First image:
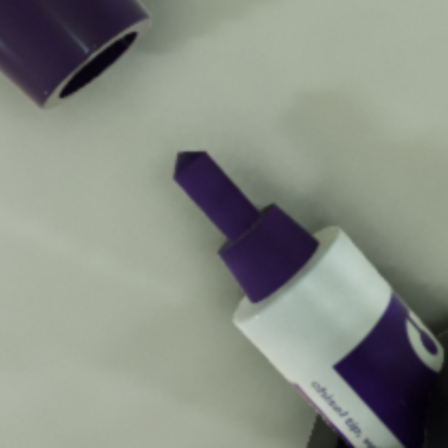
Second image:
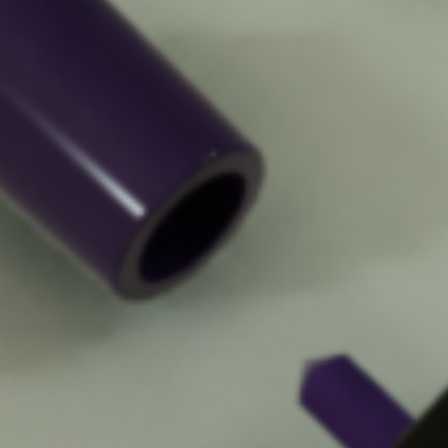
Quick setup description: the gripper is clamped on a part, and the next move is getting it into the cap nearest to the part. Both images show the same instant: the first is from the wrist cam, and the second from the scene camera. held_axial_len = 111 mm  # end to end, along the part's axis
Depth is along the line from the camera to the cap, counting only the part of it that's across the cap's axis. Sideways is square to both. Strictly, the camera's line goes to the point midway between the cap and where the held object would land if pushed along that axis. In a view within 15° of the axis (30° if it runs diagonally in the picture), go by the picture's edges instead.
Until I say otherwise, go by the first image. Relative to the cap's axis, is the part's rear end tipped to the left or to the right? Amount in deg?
left, 1°
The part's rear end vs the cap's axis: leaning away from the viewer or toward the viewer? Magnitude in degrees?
0°
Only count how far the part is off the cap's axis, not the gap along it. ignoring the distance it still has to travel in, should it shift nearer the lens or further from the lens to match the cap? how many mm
nearer the lens, 1.7 mm
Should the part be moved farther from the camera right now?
No
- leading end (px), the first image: (177, 151)
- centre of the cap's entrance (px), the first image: (99, 64)
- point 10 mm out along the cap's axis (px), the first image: (161, 132)
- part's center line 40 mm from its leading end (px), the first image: (394, 393)
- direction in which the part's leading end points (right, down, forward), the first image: [-0.64, -0.75, -0.16]
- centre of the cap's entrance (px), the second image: (192, 227)
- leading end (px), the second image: (303, 360)
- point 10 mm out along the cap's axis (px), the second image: (288, 317)
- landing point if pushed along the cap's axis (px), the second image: (180, 244)
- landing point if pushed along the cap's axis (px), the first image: (99, 67)
